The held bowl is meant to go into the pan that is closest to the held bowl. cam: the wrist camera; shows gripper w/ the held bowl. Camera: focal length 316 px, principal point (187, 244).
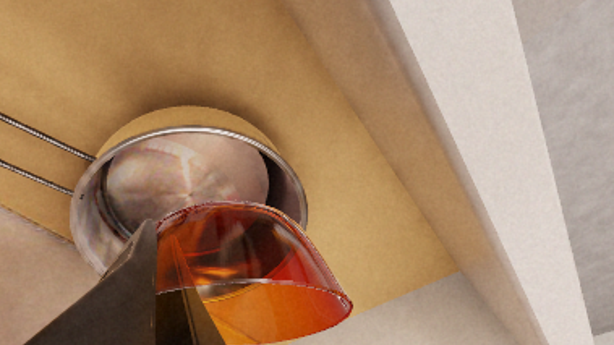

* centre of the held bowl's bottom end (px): (219, 237)
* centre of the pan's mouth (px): (189, 239)
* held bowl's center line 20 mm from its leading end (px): (222, 286)
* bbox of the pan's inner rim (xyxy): [75, 135, 301, 302]
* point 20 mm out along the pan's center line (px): (190, 275)
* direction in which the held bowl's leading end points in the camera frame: [-0.02, -0.88, 0.48]
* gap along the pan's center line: 10.3 mm
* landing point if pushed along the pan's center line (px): (216, 220)

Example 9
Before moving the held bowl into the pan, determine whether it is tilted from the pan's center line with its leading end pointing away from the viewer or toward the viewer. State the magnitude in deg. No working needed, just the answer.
16° toward

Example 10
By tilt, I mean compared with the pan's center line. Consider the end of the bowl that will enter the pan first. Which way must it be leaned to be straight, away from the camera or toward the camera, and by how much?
Away from the camera, 16°

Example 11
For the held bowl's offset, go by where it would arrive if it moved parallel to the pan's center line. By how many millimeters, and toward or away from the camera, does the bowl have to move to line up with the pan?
9.4 mm away from the camera.

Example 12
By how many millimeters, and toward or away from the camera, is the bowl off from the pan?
9.4 mm toward the camera.
